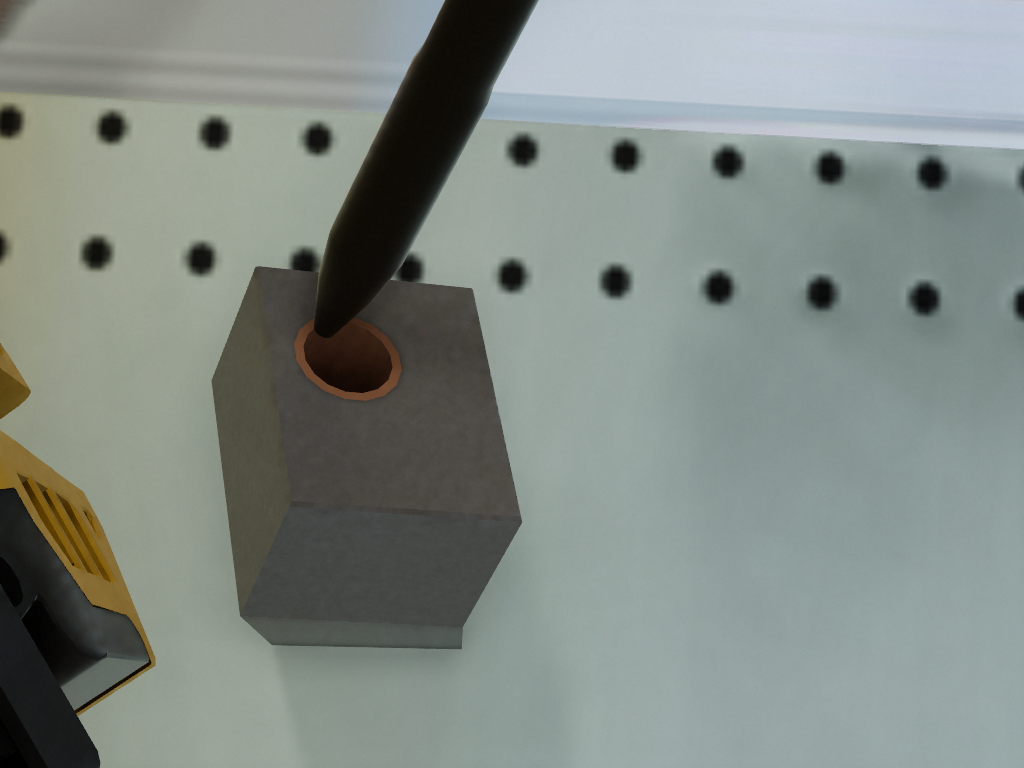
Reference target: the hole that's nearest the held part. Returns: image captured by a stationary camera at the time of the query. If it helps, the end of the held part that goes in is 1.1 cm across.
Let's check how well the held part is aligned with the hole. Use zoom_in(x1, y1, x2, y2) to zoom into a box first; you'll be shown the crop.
zoom_in(160, 140, 490, 470)
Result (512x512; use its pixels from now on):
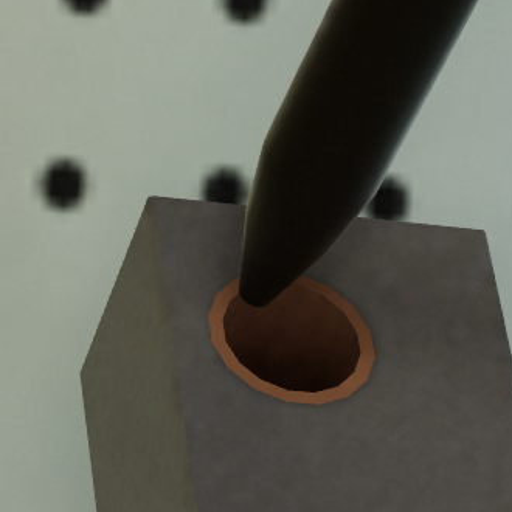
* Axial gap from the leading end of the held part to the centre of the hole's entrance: 1 mm

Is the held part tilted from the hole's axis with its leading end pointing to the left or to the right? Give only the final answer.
Left

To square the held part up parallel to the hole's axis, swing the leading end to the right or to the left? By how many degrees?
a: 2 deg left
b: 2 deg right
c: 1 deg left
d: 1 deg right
b
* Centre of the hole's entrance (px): [291, 336]

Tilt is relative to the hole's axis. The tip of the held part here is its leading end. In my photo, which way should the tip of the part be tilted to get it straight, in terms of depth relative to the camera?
Away from the camera

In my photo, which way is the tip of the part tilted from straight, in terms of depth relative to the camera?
Toward the camera
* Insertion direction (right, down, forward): [-0.33, 0.63, 0.70]

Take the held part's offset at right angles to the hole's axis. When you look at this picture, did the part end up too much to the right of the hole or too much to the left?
left
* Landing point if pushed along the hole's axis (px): [251, 302]
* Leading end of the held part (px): [254, 294]
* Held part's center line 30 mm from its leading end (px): [368, 67]
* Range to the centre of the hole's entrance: 35.0 cm
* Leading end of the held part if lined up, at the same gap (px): [295, 328]

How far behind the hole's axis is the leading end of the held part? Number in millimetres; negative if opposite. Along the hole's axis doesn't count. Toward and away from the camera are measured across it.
2

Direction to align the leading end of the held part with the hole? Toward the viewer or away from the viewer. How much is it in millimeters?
Toward, 2 mm
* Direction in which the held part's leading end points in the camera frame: [-0.38, 0.65, 0.66]
